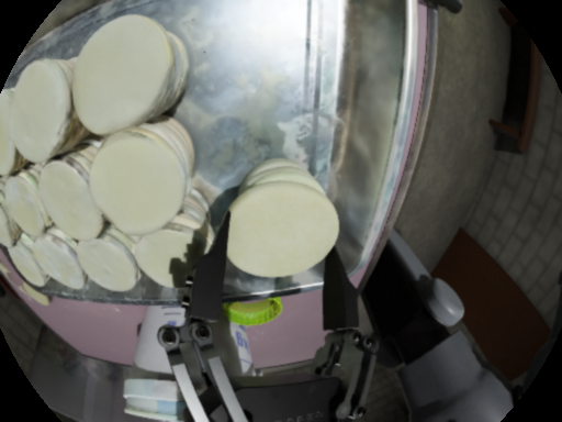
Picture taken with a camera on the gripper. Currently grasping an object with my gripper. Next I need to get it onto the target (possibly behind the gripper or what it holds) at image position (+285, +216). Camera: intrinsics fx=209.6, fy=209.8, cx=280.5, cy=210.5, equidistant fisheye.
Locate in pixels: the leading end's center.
(281, 231)

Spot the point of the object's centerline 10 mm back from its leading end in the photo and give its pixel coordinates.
(284, 241)

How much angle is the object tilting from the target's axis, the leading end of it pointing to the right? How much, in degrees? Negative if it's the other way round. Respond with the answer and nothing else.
0

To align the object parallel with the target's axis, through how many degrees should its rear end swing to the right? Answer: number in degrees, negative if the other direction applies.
0

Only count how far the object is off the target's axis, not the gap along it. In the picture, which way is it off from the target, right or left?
left

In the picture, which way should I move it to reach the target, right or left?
right

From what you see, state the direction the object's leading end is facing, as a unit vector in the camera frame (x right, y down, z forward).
[-0.20, -0.54, 0.82]

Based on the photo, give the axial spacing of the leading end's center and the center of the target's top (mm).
35

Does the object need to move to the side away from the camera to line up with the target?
Yes

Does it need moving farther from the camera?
Yes.

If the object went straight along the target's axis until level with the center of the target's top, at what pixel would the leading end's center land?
(271, 203)

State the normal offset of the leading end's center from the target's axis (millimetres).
17
